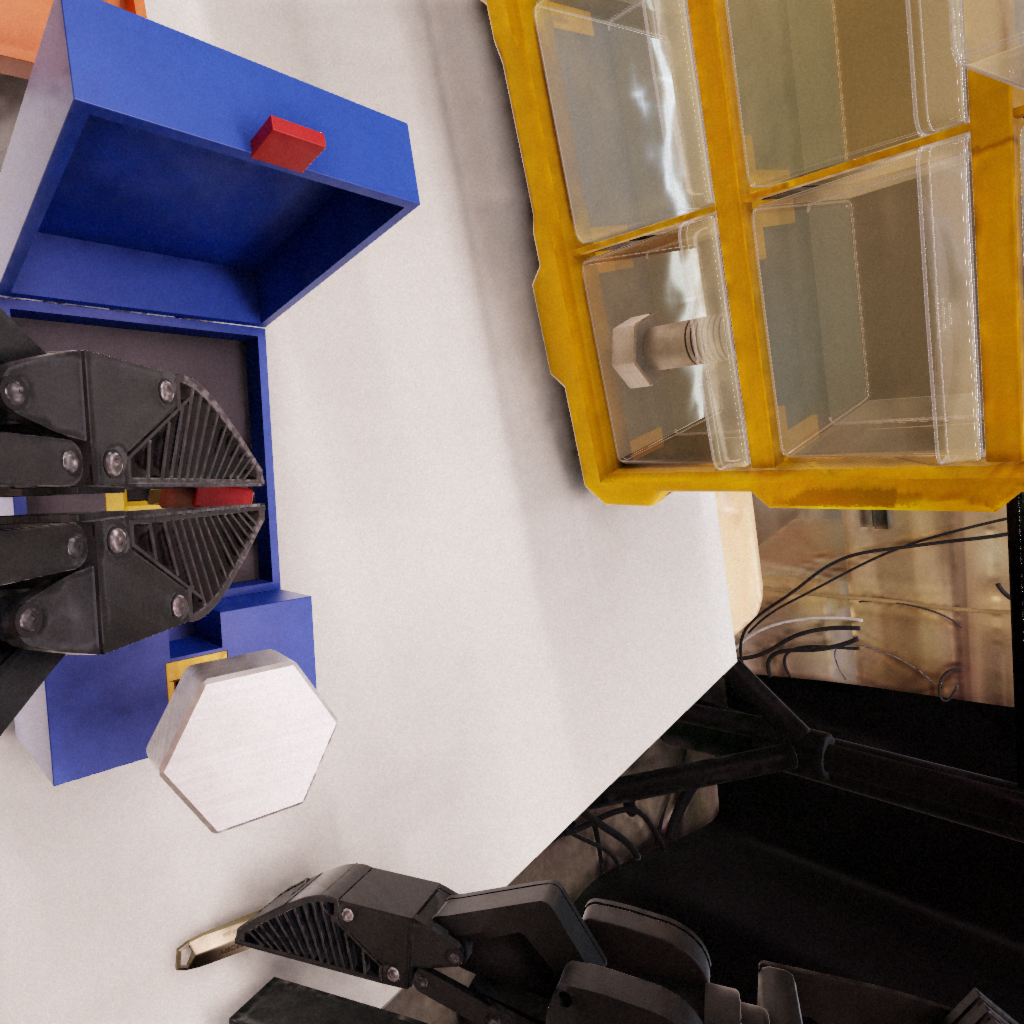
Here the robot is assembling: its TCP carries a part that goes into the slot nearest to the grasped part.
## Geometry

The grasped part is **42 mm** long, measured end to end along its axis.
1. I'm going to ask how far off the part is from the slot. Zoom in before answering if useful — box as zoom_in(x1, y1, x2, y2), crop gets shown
zoom_in(130, 450, 280, 600)
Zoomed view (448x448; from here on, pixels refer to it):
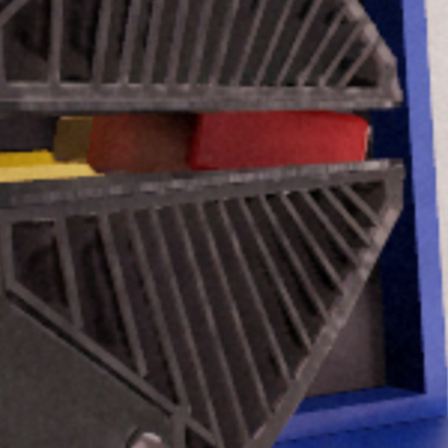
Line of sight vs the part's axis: 19 degrees
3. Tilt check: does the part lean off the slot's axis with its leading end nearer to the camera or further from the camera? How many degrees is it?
Nearer, 1 degree
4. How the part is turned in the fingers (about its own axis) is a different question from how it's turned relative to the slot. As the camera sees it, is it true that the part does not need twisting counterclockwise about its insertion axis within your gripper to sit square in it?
No
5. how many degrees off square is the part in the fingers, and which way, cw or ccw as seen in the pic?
12° cw
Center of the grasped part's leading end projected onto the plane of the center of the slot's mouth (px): [61, 146]
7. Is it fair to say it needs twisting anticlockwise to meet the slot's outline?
Yes
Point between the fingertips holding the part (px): [271, 138]
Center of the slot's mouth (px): [59, 124]
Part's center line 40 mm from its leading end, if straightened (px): [267, 152]
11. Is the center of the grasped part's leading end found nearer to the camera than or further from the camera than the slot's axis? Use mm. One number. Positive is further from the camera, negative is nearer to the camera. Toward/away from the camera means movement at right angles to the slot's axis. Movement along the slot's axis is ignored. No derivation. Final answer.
+0.3
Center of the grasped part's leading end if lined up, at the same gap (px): [109, 124]
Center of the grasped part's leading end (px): [112, 147]
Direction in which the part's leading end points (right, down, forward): [-0.72, -0.01, 0.70]
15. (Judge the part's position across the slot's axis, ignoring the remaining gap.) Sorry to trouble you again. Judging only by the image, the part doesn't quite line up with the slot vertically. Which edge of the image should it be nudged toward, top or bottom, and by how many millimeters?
Top, 2.4 mm
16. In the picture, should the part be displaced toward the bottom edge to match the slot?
No
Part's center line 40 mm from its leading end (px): [274, 144]
